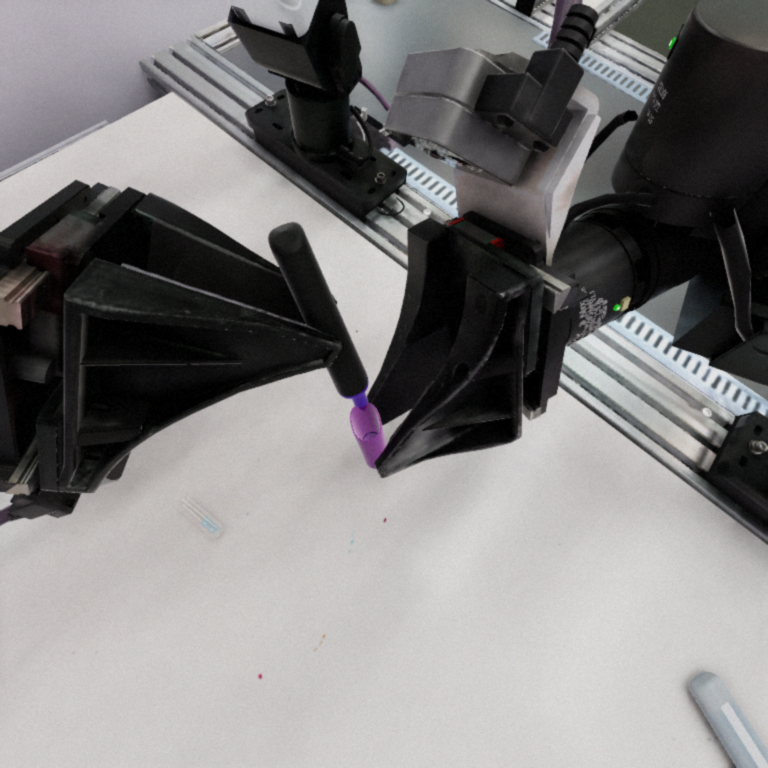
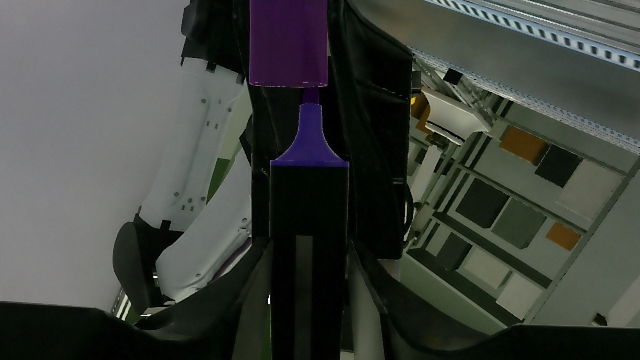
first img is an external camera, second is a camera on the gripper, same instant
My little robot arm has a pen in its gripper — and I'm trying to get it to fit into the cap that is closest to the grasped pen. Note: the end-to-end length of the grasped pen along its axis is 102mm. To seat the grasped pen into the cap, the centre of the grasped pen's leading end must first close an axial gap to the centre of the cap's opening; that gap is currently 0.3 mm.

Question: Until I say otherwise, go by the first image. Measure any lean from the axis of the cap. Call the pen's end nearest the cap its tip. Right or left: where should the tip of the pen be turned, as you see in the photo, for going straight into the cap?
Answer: left
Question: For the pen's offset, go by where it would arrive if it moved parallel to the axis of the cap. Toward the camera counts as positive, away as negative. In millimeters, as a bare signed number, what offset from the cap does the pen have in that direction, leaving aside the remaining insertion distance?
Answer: -7.8
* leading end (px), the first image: (364, 409)
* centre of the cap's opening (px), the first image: (365, 420)
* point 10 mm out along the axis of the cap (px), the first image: (361, 409)
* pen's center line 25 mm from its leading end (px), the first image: (350, 379)
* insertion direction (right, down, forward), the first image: [0.16, 0.68, 0.72]
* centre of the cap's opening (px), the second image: (288, 84)
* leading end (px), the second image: (311, 86)
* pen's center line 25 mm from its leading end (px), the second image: (310, 158)
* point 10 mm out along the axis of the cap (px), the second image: (288, 114)
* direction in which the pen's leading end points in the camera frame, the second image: [0.02, -1.00, -0.04]
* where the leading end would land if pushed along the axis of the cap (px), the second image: (311, 85)
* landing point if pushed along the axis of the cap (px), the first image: (364, 409)
